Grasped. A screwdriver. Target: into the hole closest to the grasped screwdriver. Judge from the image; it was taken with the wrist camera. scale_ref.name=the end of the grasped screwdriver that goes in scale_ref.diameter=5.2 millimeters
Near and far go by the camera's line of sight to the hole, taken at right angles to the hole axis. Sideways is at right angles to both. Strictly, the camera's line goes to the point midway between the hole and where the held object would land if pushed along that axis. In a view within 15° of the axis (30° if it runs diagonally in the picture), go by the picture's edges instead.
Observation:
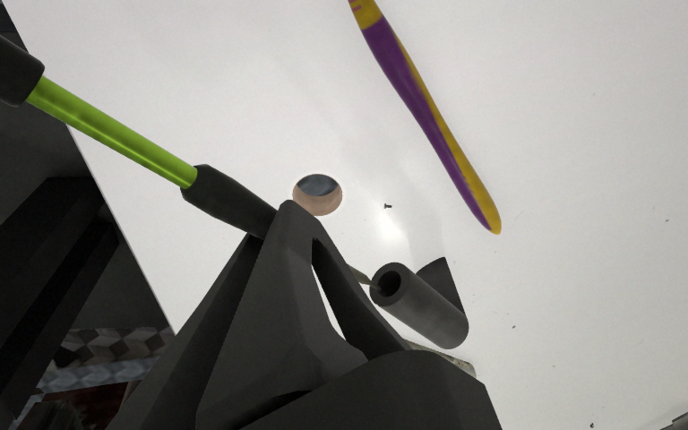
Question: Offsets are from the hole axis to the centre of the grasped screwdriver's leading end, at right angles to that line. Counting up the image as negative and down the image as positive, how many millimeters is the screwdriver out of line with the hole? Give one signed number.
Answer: +3 mm
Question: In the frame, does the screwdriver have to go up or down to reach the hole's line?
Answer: It has to go up in the frame.
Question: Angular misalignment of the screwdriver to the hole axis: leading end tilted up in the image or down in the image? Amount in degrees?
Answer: 3 degrees up
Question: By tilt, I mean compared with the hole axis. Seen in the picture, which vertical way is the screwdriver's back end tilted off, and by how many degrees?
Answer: Down, 3°
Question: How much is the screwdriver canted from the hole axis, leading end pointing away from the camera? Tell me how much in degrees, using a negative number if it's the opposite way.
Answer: 5
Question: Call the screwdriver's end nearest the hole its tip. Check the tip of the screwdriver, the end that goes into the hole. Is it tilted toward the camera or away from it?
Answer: Away from it
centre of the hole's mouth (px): x=388, y=283
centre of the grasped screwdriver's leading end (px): x=381, y=289
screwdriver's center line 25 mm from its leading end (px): x=341, y=266
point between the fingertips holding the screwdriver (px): x=285, y=223
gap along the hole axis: 2 mm
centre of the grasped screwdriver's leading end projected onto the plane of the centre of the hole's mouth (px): x=383, y=291
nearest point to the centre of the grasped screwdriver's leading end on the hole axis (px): x=386, y=281
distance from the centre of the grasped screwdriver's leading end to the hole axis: 3 mm
